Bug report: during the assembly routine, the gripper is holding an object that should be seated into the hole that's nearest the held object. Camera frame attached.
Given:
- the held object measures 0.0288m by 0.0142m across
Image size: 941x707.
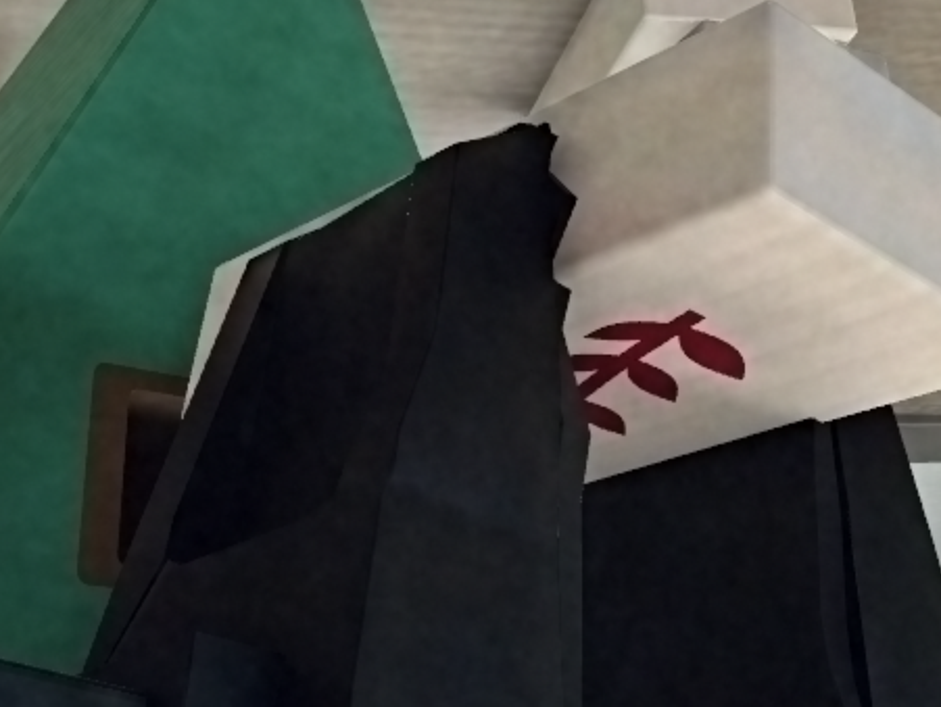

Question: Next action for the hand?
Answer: Roll the object 10 degrees anticlockwise, as seen from its rear end. Move the object 5.4 mm toward the bottom of the picture and 0.8 mm away from the viewer. Then guide it straight in.

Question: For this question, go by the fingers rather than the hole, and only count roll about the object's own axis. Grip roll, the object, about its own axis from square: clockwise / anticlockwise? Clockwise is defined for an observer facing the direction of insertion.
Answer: clockwise

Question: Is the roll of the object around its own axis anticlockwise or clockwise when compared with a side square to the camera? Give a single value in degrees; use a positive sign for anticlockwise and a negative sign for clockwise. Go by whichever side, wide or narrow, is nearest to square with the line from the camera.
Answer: -35

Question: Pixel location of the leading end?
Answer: [334, 399]

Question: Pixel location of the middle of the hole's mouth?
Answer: [268, 494]

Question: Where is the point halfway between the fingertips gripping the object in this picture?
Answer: [578, 269]

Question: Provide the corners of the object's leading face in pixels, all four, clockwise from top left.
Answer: [213, 263], [468, 378], [450, 530], [176, 425]

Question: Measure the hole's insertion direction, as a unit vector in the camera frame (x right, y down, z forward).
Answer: [-0.68, 0.42, 0.60]

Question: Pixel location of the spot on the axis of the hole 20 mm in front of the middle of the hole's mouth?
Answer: [406, 441]

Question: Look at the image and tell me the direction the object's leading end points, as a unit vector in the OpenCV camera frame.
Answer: [-0.70, 0.39, 0.60]

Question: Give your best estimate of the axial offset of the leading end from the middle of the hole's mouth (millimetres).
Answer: 14.1

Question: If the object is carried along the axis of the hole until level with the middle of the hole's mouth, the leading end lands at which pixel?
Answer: [241, 439]

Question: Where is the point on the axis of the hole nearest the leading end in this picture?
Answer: [362, 458]
